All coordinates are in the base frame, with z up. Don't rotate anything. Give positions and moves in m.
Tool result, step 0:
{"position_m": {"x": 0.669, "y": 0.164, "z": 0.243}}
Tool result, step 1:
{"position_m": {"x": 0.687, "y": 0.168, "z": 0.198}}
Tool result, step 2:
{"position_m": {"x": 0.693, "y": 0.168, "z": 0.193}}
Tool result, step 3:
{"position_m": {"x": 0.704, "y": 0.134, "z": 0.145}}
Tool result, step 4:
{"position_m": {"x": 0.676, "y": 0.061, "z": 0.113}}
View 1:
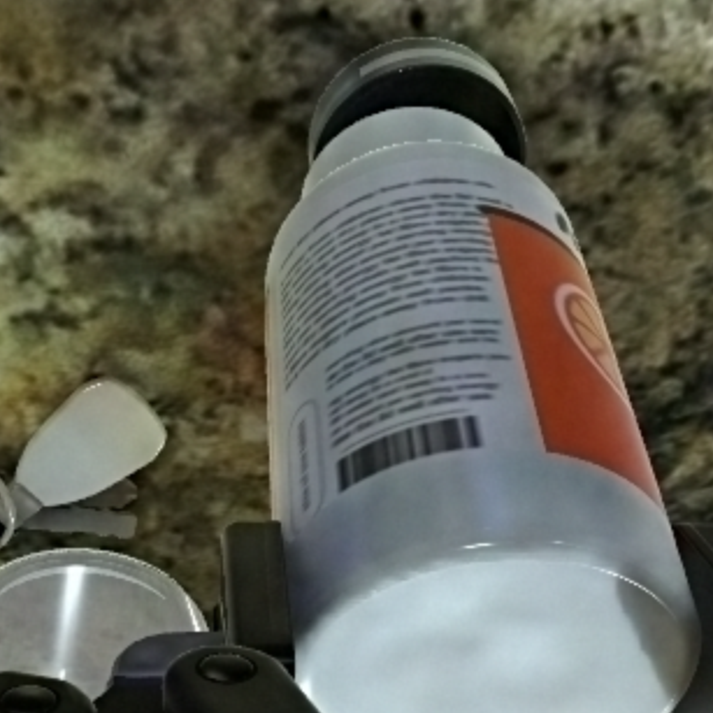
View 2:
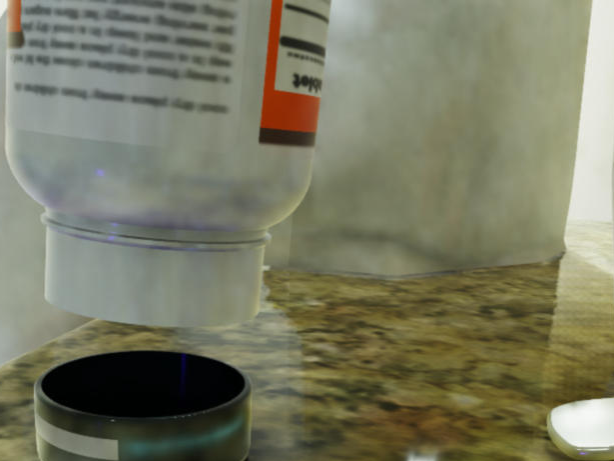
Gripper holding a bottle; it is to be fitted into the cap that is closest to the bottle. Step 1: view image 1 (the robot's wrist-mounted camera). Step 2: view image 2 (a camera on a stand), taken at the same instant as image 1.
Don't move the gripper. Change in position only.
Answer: {"x": 0.000, "y": 0.000, "z": 0.000}
